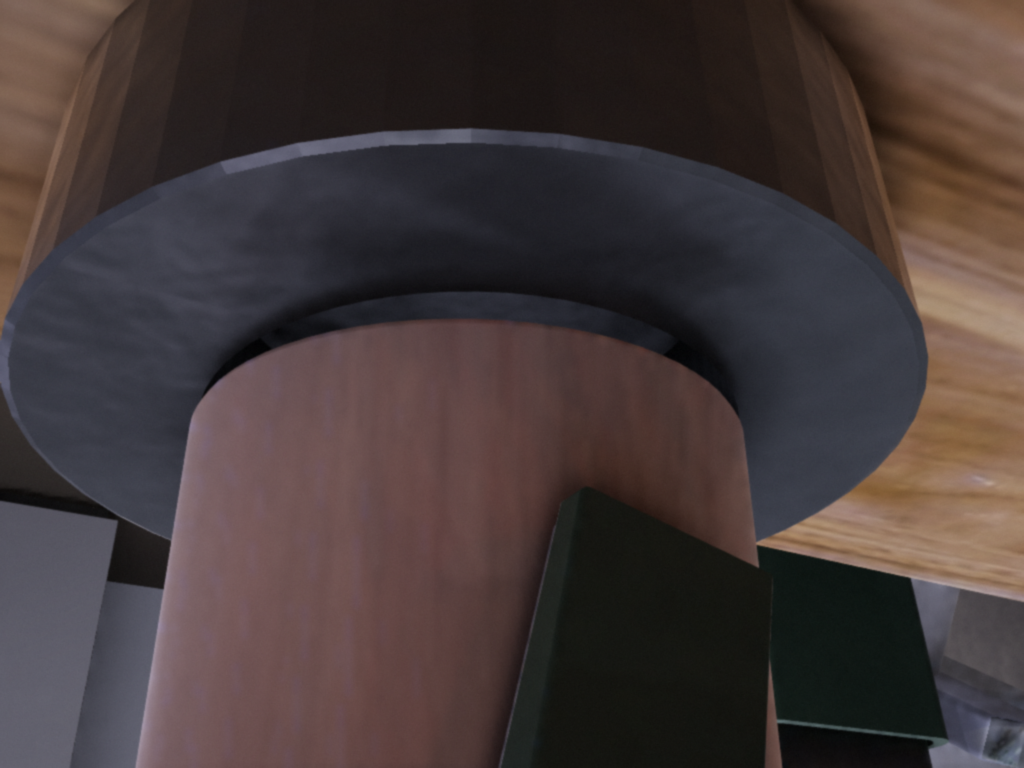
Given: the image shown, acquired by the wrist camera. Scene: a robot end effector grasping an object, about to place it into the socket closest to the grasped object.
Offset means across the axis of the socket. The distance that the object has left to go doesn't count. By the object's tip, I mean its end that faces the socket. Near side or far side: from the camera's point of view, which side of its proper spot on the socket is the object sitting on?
Near side
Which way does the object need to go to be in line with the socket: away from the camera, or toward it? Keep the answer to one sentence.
It needs to go away from the camera.
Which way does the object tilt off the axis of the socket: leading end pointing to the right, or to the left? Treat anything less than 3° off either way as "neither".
neither
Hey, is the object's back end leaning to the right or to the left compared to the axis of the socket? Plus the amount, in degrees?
Left, 0.8°
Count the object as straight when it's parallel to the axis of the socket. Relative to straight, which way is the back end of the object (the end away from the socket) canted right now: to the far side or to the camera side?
Far side
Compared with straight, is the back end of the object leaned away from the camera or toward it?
Away from the camera
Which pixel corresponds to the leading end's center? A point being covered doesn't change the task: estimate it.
(469, 456)
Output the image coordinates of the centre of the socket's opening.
(471, 448)
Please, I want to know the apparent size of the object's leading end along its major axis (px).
553 px
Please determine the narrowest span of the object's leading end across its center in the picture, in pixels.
226 px
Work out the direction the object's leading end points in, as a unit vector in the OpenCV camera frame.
[0.00, -0.89, 0.46]
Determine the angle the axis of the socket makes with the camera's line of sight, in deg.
62.5°
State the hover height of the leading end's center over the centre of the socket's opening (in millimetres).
4.9 mm
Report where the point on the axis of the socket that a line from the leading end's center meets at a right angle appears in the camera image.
(471, 476)
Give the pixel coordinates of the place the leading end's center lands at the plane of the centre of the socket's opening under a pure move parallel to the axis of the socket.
(469, 426)
